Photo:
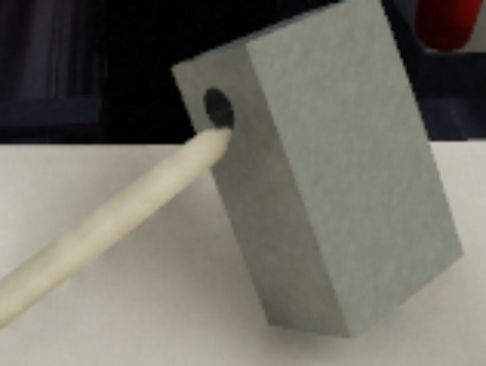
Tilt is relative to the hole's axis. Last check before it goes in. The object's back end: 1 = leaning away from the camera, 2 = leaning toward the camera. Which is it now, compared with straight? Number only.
2
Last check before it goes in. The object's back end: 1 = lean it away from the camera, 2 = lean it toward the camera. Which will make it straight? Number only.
1
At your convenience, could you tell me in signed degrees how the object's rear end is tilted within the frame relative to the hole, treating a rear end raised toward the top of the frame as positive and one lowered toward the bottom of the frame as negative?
-9°
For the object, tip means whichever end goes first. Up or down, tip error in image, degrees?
Up 9°
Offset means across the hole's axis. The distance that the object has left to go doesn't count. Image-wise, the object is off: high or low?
Low
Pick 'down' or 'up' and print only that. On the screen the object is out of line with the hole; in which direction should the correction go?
up
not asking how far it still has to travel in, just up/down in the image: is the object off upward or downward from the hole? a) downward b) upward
a
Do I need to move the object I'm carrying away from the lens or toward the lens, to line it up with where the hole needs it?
I need to move it away from the lens.
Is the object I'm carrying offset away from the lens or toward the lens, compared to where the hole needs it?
It's offset toward the lens.
